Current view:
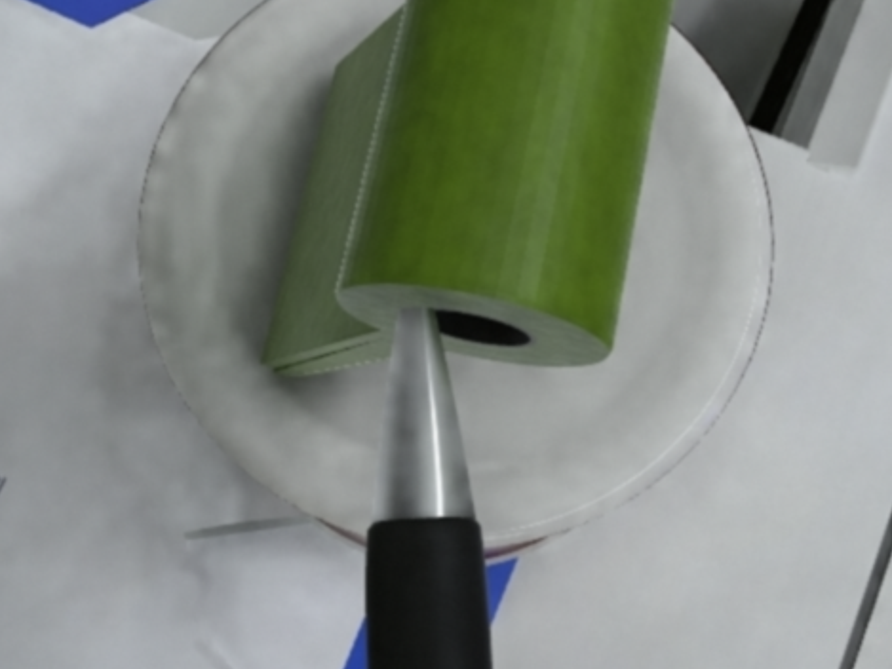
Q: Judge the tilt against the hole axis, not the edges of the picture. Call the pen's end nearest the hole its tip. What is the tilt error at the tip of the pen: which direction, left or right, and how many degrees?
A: Left, 14.4°
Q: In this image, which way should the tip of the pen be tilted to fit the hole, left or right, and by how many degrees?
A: Right, 14.4 degrees
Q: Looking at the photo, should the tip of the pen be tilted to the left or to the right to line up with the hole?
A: To the right.
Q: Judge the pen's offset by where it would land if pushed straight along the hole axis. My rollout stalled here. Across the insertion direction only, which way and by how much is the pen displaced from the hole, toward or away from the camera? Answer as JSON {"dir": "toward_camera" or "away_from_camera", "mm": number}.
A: {"dir": "toward_camera", "mm": 8.9}
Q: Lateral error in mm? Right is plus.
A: -5.5 mm
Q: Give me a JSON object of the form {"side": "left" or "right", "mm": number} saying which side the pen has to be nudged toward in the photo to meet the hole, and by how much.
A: {"side": "right", "mm": 5.5}
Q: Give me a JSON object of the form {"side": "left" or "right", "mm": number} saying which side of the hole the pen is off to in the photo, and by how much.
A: {"side": "left", "mm": 5.5}
